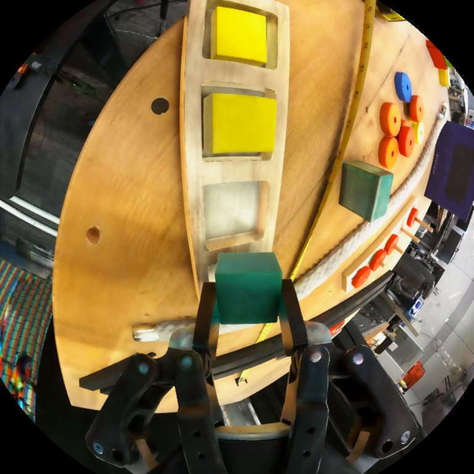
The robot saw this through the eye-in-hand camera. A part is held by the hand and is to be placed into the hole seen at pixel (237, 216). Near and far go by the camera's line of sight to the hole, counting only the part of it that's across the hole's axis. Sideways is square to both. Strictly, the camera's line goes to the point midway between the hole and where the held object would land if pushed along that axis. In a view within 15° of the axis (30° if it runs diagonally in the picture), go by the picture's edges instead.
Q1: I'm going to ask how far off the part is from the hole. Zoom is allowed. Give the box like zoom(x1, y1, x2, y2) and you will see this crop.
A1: zoom(100, 90, 360, 350)
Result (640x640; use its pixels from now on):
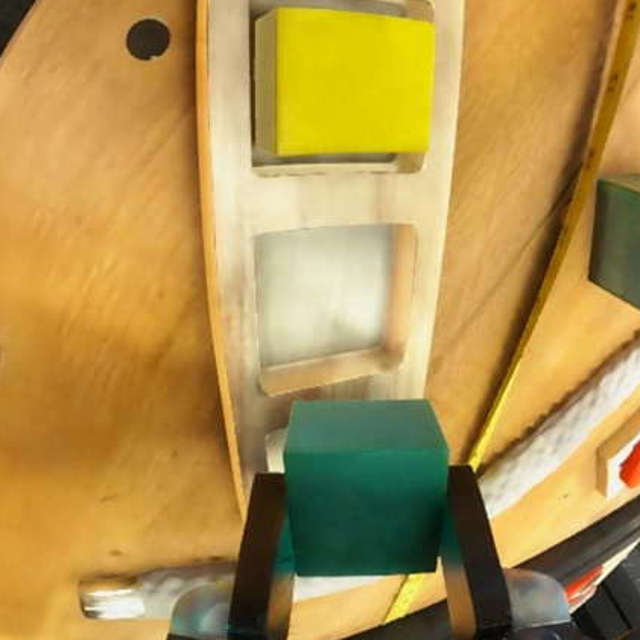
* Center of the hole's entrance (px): (338, 310)
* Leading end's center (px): (362, 461)
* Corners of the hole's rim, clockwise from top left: (252, 233), (419, 221), (403, 368), (261, 397)
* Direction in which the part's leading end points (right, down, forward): [0.01, -0.34, 0.94]
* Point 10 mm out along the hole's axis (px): (356, 330)
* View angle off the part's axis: 32 degrees
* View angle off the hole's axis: 34 degrees
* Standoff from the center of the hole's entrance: 0.014 m
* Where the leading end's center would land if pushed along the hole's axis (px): (341, 427)
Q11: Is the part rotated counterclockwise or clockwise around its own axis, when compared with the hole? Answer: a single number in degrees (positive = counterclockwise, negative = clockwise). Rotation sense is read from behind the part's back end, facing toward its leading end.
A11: 1
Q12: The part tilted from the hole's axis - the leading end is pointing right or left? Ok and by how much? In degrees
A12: Right, 12 degrees
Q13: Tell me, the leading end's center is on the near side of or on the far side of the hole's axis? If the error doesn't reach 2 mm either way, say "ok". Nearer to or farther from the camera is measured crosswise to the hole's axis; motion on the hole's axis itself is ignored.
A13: Far side
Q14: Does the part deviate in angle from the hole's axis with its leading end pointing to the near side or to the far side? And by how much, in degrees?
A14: Far side, 23 degrees
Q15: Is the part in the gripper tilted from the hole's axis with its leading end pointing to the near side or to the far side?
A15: Far side
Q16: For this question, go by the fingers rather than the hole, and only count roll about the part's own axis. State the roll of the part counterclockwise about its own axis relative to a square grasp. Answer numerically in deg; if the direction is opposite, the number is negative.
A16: -1
